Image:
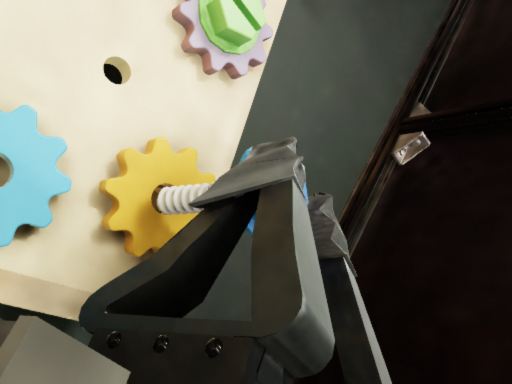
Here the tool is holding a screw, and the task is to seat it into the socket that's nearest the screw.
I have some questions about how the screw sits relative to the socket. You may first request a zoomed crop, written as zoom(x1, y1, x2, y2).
zoom(100, 150, 210, 260)
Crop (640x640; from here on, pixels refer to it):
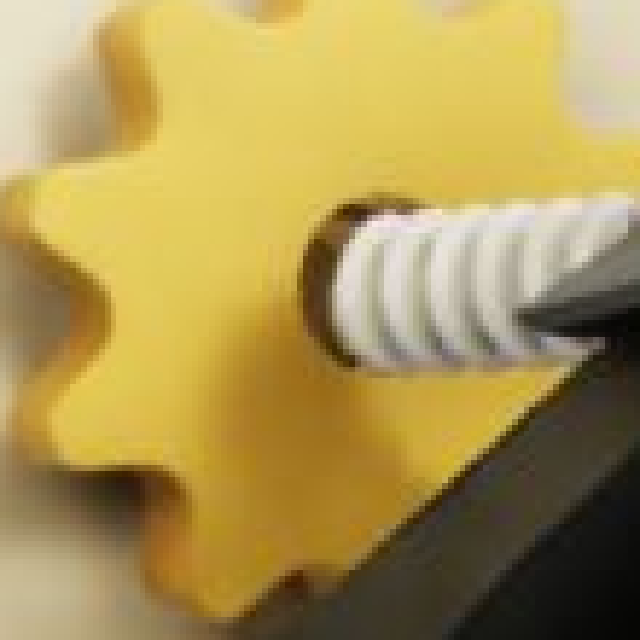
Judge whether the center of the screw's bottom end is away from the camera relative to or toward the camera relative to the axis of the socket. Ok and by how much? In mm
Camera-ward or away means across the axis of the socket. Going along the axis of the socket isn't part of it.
toward, 4 mm
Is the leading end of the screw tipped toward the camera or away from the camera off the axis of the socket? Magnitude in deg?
toward, 23°
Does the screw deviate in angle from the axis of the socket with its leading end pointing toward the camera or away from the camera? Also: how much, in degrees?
toward, 23°
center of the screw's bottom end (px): (375, 289)
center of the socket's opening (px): (385, 285)
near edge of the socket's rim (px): (298, 288)
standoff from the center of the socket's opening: 7 mm
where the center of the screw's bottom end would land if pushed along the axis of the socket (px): (335, 290)
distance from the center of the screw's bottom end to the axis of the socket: 4 mm
